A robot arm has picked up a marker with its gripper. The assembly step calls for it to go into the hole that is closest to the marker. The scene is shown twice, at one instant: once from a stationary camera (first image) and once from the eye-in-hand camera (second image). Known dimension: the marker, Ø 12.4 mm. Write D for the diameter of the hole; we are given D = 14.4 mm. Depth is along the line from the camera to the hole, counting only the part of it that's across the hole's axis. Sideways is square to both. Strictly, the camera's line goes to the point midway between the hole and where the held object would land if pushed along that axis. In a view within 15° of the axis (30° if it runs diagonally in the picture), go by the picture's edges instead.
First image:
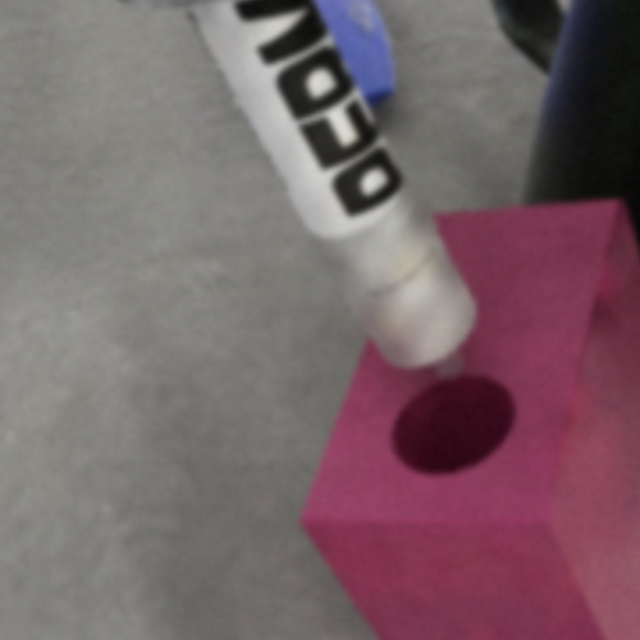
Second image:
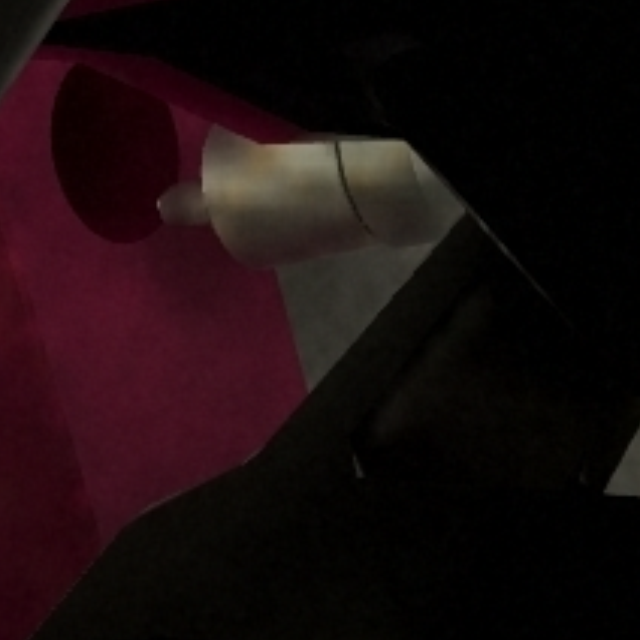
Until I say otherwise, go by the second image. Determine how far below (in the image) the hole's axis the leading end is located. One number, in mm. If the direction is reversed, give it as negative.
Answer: 5

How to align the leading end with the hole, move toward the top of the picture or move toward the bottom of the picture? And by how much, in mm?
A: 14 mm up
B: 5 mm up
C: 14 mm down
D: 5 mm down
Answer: B

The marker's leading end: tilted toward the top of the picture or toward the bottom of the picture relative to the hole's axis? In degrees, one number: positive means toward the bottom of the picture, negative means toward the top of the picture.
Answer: 4

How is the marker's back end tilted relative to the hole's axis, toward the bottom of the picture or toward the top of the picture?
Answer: up

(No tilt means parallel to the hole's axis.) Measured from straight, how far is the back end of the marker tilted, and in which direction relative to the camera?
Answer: 4°, away from the camera
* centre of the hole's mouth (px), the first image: x=452, y=423
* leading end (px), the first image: x=455, y=373
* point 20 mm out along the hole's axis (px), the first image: x=389, y=286
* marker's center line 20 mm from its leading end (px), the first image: x=377, y=242
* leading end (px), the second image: x=162, y=210
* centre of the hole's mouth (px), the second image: x=118, y=147
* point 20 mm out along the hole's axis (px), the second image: x=343, y=108
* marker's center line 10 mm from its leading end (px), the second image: x=276, y=185
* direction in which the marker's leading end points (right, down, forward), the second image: [-0.87, 0.20, 0.46]
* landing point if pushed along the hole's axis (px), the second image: x=138, y=214
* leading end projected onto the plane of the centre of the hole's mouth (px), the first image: x=462, y=387
